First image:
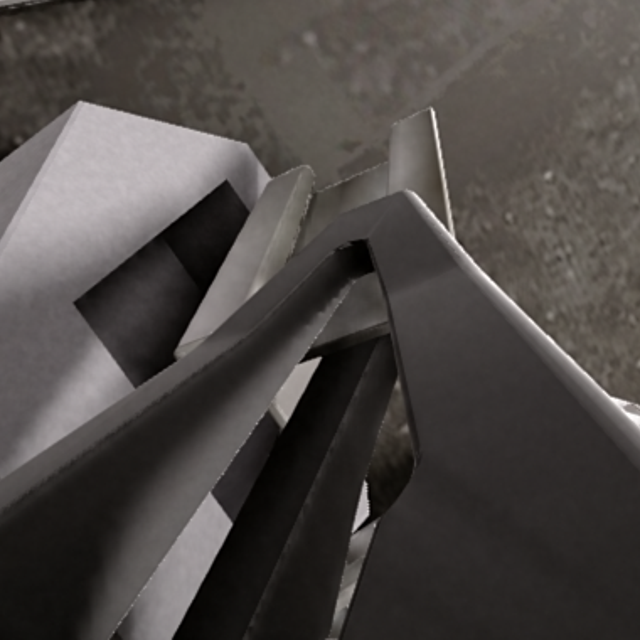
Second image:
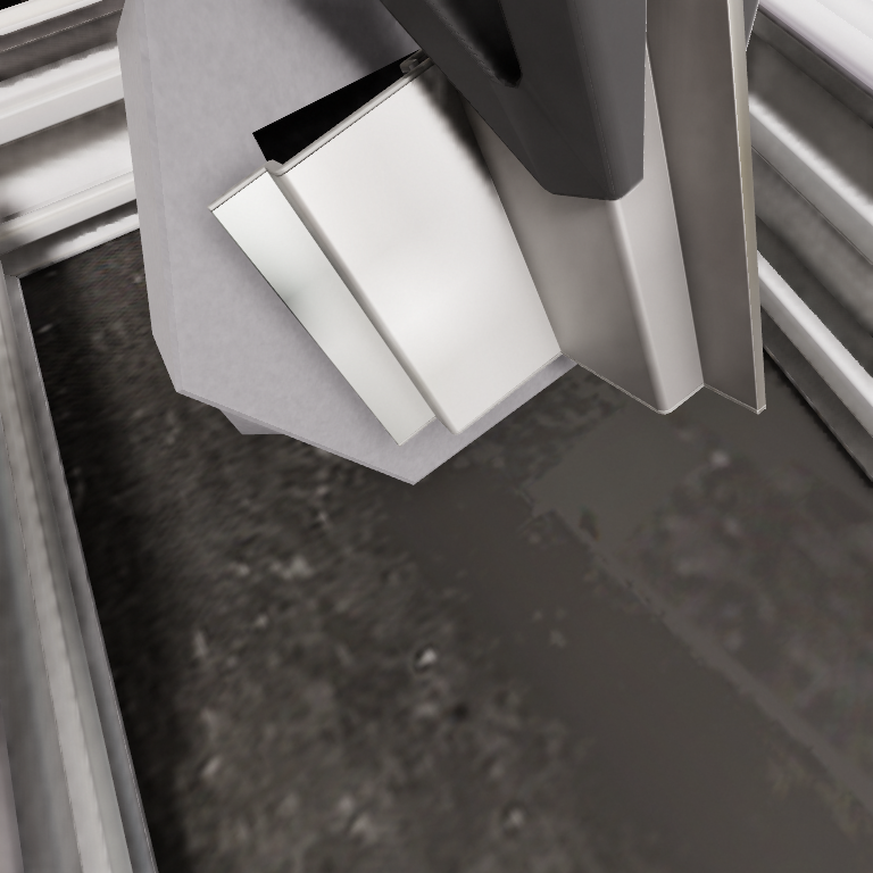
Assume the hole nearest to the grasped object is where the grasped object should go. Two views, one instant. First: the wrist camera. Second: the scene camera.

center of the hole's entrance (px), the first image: [231, 313]
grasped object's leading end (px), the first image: [286, 329]
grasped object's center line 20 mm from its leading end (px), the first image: [365, 300]
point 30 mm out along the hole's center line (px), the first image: [337, 257]
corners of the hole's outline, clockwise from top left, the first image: [72, 302], [226, 178], [323, 320], [237, 531]
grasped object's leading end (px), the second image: [424, 268]
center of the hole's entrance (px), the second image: [438, 234]
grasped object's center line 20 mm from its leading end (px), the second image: [477, 300]
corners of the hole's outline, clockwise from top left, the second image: [252, 132], [491, 13], [557, 298], [395, 410]
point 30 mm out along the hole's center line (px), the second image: [536, 254]
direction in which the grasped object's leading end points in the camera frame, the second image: [-0.43, -0.49, 0.76]
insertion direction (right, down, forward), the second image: [-0.51, -0.40, 0.76]
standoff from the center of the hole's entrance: 0.9 cm
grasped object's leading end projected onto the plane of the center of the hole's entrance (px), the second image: [402, 261]
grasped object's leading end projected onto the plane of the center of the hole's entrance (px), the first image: [255, 344]

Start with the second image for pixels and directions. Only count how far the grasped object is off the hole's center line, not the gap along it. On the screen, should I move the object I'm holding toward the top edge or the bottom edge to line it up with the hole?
top

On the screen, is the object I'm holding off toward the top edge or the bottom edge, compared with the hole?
bottom

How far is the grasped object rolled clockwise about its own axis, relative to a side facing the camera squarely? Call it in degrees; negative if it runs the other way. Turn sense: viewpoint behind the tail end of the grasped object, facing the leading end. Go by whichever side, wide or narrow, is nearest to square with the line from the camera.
27

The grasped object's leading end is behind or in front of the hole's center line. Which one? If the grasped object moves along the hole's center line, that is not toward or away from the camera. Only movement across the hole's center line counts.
in front

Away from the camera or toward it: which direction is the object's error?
Toward the camera.

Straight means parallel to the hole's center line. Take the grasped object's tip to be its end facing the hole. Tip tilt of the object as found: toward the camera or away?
As found, the tip is tilted 4° away from the camera.

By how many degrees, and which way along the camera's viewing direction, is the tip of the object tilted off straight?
4° away from the camera

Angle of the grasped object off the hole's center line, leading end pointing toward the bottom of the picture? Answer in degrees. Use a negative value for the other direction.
-6

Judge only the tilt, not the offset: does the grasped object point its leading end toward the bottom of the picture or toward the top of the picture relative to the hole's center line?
up

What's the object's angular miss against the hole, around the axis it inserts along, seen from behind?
8 degrees counterclockwise
